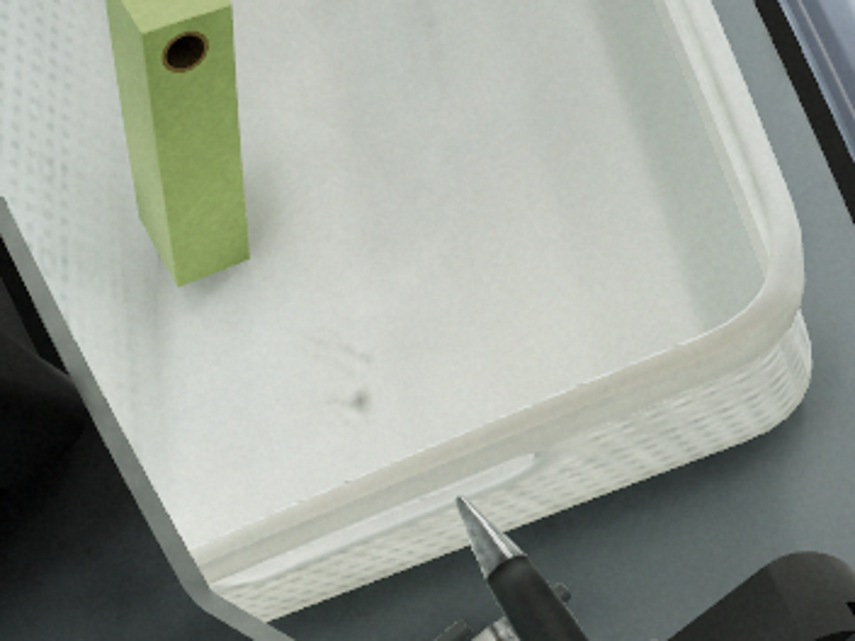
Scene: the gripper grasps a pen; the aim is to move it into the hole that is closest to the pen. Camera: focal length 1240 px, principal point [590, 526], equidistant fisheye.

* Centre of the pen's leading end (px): [459, 498]
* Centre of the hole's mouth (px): [185, 52]
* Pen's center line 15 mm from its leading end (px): [506, 569]
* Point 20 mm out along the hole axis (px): [219, 104]
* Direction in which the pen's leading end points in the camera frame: [-0.55, -0.77, 0.33]
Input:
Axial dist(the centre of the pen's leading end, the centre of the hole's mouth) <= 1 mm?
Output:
No
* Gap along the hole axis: 124.2 mm
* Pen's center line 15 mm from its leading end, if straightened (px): [506, 569]
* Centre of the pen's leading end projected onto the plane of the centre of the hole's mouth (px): [177, 64]
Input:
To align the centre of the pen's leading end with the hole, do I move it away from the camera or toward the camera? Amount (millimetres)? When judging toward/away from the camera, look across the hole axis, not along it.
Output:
1.9 mm toward
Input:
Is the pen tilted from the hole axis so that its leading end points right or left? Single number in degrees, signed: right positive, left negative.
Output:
0
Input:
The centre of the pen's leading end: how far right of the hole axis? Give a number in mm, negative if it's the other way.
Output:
-2.9
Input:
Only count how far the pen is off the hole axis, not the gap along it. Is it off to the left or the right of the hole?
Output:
left
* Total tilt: 1 deg
